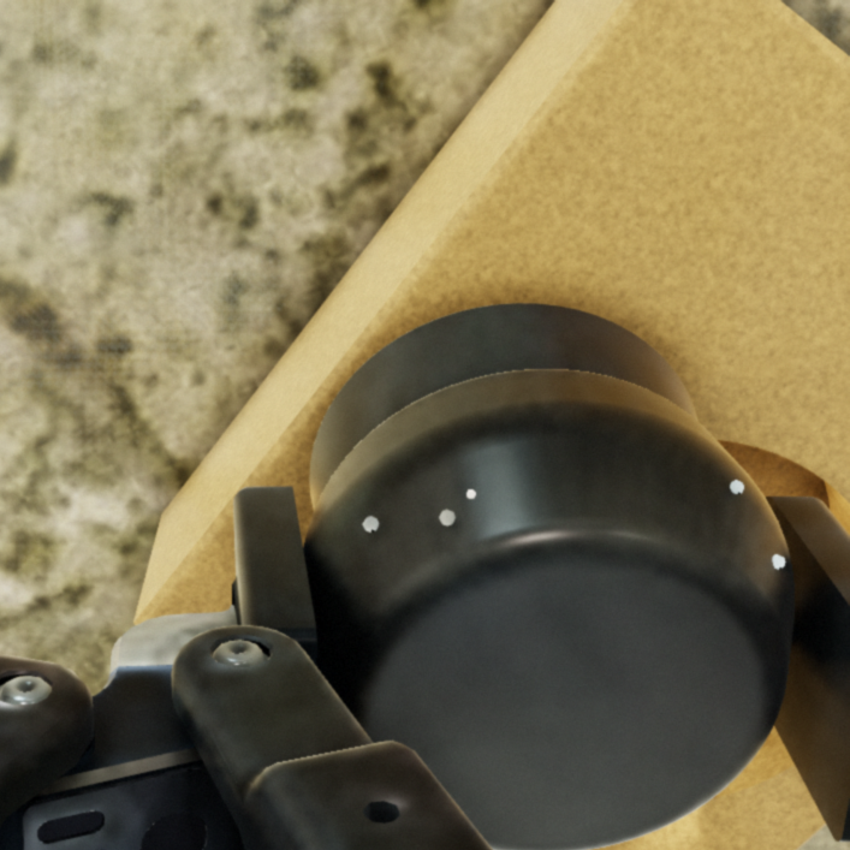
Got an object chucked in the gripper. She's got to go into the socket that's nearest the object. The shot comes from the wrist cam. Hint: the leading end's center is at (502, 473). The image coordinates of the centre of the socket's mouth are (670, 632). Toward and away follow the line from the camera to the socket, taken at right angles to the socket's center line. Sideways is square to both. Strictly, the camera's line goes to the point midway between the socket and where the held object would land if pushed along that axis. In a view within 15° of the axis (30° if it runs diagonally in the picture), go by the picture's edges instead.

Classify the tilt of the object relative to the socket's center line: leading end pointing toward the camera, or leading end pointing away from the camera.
Toward
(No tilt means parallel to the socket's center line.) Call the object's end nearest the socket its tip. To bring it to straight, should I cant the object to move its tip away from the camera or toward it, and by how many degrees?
Tip away from the camera, 11°
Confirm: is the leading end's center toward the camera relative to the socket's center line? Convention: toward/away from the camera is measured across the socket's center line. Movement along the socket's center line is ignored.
Yes
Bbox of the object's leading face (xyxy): [309, 301, 698, 620]
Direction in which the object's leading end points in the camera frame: [0.02, -0.56, 0.83]
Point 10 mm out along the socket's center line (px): (686, 671)
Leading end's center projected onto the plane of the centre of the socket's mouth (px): (495, 444)
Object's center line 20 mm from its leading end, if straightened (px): (520, 547)
